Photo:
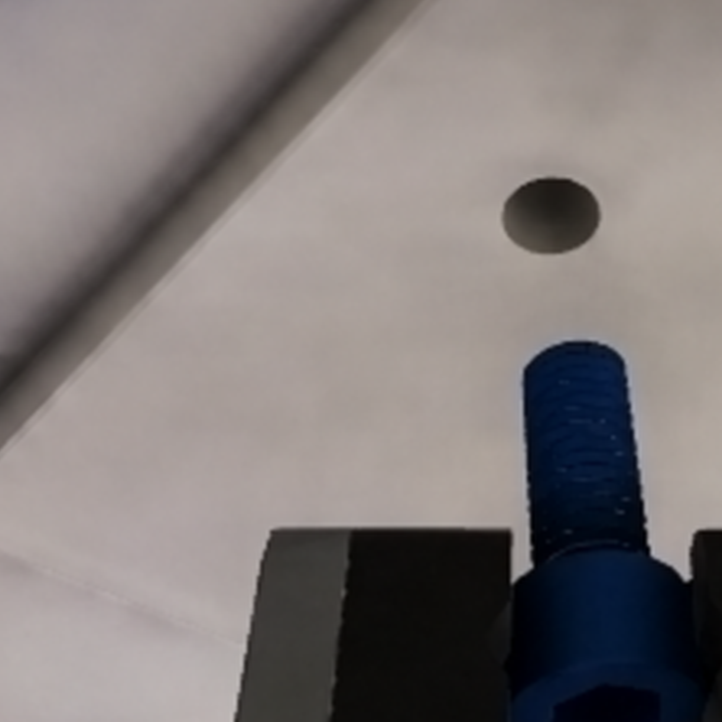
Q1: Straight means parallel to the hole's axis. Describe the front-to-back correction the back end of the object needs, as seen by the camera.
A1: Leaning toward the camera
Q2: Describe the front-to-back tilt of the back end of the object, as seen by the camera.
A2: Leaning away from the camera
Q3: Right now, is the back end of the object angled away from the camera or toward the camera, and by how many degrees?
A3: Away from the camera, 3 degrees
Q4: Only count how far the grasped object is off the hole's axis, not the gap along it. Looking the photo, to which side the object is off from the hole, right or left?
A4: Right
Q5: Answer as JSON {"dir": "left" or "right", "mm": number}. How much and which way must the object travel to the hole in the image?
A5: {"dir": "left", "mm": 0.7}
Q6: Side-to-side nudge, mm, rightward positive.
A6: -0.7 mm
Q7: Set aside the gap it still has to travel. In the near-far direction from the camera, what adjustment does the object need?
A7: Move it farther from the camera.
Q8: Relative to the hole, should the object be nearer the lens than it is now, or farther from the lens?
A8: Farther
